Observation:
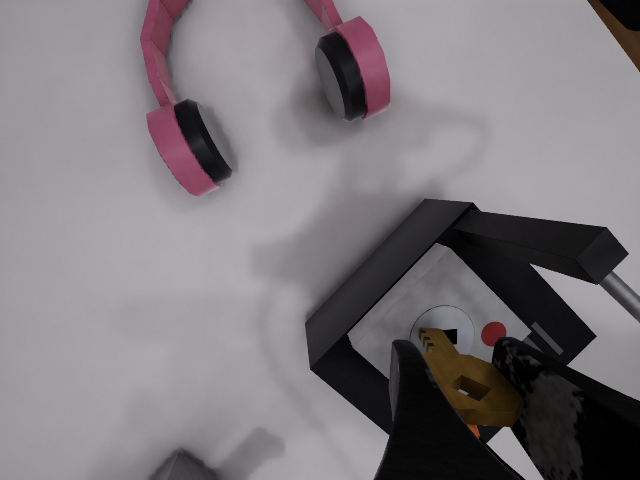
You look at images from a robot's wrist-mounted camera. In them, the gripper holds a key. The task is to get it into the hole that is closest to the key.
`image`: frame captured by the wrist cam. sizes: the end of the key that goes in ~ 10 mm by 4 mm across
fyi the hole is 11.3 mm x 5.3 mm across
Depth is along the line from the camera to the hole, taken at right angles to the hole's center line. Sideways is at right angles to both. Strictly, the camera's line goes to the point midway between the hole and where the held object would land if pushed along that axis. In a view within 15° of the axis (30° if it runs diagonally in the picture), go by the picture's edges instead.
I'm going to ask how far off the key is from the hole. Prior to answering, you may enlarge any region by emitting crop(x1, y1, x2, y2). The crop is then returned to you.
crop(360, 280, 480, 400)
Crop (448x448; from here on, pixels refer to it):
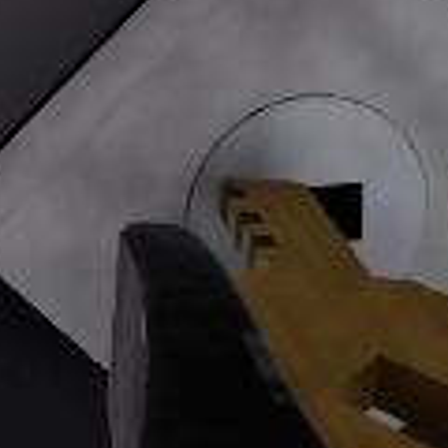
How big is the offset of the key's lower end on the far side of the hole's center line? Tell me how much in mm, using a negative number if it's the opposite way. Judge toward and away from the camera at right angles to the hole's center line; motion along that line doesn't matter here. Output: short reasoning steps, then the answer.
Leading end at [253, 185], hole at [308, 215]
Gap along the axis ≈ 1.6 mm
Pushed straight in, it lands at [247, 179]
Its miss has a component of 67.7 px to the near side
Scale that way ≈ 7.69 px/mm
Offset = 67.7 / 7.69 = 8.8 mm
=> -8.8
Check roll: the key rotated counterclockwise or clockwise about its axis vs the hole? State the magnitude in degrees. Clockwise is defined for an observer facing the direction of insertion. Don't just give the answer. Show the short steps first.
Across its leading end, its midline runs from [214, 183] to [292, 187]
Matched to the hole, that would run from [214, 186] to [292, 185]
So it's rolled about 5° clockwise
=> Clockwise, 5°
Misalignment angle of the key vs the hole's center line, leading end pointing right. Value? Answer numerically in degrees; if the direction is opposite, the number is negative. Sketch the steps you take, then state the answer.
Leading end at [253, 185]
30 mm back along its center line: [345, 331]
If it were straight, that would be at [386, 323]
The difference has a component of 35.0 px left
At about 10.84 px/mm, that's 35.0 / 10.84 = 3.2 mm
Its tail end leans asin(3.2 / 30) = 6° that way, so its leading end points right
=> 6
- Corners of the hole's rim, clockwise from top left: [259, 195], [357, 187], [356, 235], [258, 243]
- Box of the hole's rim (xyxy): [258, 187, 357, 243]
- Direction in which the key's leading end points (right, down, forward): [0.04, -0.18, 0.98]
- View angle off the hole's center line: 35°
